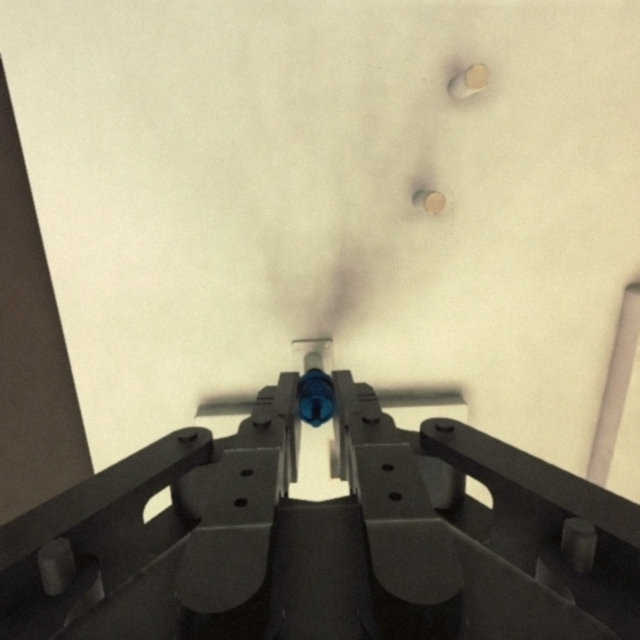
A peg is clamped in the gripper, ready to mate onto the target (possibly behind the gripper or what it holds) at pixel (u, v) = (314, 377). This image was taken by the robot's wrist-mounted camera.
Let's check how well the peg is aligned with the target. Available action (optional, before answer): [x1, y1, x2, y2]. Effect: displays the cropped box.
[280, 350, 380, 450]
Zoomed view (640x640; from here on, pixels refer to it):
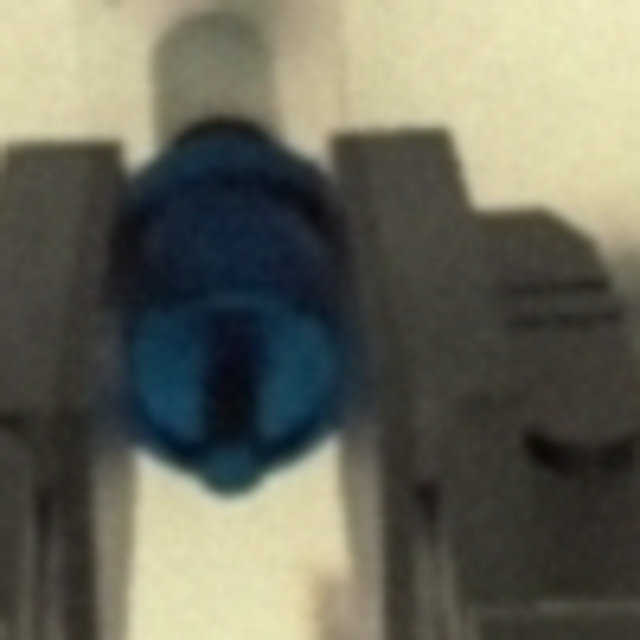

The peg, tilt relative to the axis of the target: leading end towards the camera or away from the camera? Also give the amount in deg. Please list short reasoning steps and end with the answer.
If it were straight, the peg would be seen about 27° from end-on
It's seen about 36° from end-on
Its tail end leans 36 - 27 = 9° away from the camera, so its leading end points towards the camera
Answer: towards, 9°

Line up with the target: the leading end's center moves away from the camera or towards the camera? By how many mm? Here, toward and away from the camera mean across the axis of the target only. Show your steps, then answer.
Leading end at [230, 226], target at [222, 174]
Gap along the axis ≈ 3.1 mm
Pushed straight on, it lands at [229, 203]
Its miss has a component of 29.3 px away from the camera
Scale that way ≈ 14.95 px/mm
Offset = 29.3 / 14.95 = 2.0 mm
Answer: towards, 2.0 mm

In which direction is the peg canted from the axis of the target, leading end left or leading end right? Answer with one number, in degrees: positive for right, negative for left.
2
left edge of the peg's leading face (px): [112, 233]
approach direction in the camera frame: [-0.04, -0.32, 0.95]
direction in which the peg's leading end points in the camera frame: [-0.02, -0.46, 0.89]
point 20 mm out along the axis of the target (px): [234, 339]
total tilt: 9°
